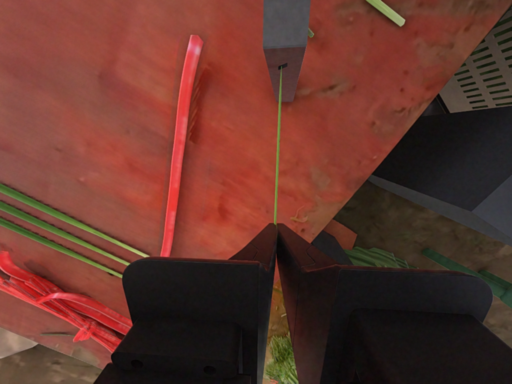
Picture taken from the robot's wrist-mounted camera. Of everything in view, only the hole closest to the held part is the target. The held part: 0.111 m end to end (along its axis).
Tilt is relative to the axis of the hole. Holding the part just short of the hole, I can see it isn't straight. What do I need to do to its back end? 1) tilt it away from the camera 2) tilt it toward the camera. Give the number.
1
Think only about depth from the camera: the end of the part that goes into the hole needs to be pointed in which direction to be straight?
Toward the camera
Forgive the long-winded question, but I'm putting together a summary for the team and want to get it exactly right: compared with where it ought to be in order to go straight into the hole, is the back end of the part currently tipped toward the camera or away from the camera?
Toward
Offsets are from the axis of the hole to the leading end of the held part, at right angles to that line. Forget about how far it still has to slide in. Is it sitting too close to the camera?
Yes
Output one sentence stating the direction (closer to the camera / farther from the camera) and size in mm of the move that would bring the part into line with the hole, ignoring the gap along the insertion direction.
Move it 2.3 mm farther from the camera.
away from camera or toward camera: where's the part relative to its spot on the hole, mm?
toward camera, 2.3 mm
